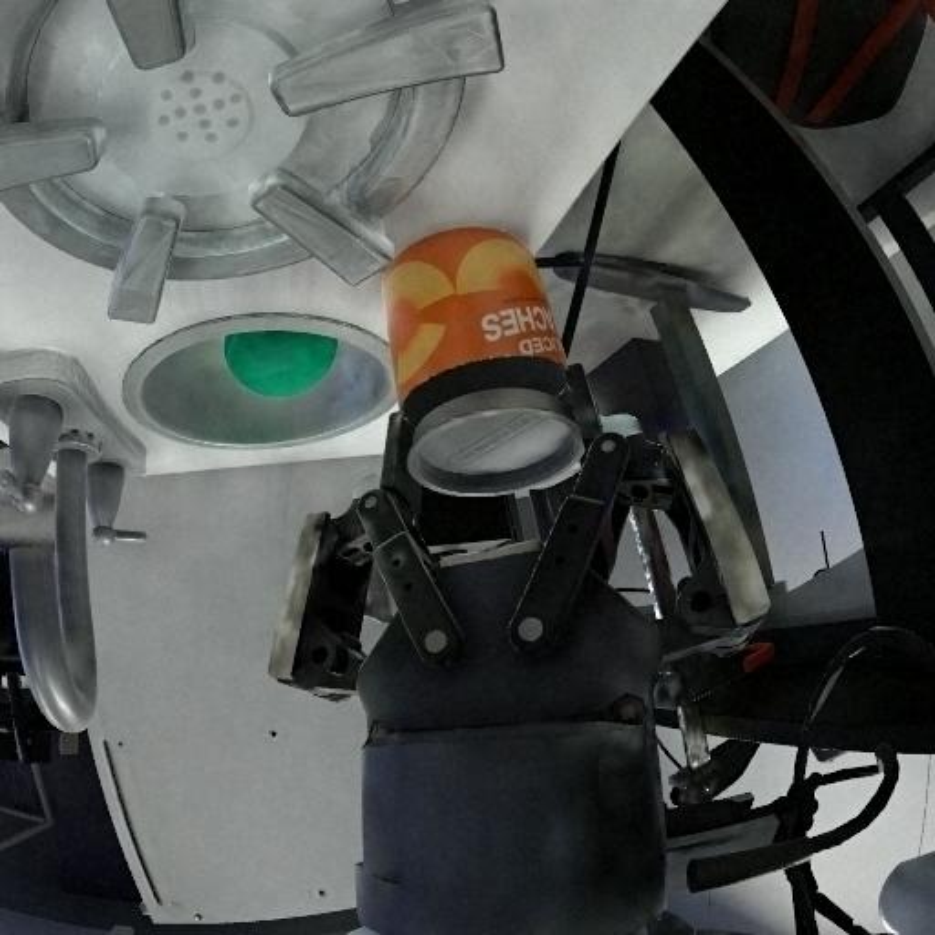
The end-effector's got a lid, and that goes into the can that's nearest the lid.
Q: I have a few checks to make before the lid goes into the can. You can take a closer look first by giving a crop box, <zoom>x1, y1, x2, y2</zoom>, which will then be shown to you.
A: <zoom>330, 250, 620, 540</zoom>
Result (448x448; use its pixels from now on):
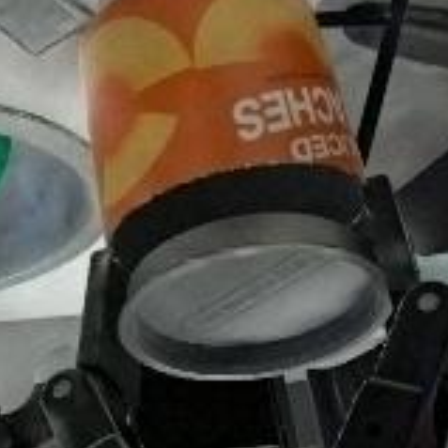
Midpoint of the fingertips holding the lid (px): (247, 223)
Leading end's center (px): (252, 288)

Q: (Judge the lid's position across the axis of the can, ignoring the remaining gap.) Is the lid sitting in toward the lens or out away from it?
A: out
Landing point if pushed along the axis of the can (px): (241, 235)

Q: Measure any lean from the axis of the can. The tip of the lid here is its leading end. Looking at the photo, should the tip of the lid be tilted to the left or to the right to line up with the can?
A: To the left.

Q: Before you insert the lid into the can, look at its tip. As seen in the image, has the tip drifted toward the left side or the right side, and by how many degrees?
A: The right side, 3 degrees

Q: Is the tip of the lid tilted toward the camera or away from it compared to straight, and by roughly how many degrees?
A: Away from the camera, 13°

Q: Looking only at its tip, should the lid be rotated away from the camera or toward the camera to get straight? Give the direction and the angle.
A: Toward the camera, 13°
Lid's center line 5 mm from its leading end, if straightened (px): (257, 307)
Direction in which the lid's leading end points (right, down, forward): [-0.11, -0.89, 0.45]
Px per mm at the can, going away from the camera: 1.6
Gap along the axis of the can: 13.8 mm
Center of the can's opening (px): (240, 226)
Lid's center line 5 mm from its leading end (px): (255, 306)
